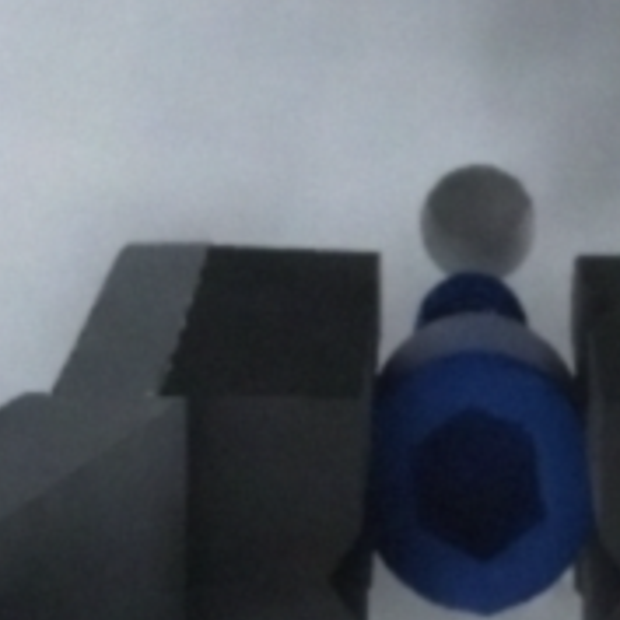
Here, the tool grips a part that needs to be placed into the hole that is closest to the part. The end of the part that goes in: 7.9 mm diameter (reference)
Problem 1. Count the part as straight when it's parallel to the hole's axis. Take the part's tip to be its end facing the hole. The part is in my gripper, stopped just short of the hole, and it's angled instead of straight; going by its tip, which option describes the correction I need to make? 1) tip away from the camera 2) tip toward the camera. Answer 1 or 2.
2
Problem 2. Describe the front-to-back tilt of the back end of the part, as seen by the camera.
Leaning toward the camera
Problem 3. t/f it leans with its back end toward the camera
true
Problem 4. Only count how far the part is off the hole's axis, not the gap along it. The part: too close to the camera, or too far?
Too far
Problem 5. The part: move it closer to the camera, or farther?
Closer
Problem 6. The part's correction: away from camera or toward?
Toward the camera.
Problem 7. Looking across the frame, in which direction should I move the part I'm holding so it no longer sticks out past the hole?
To the right.
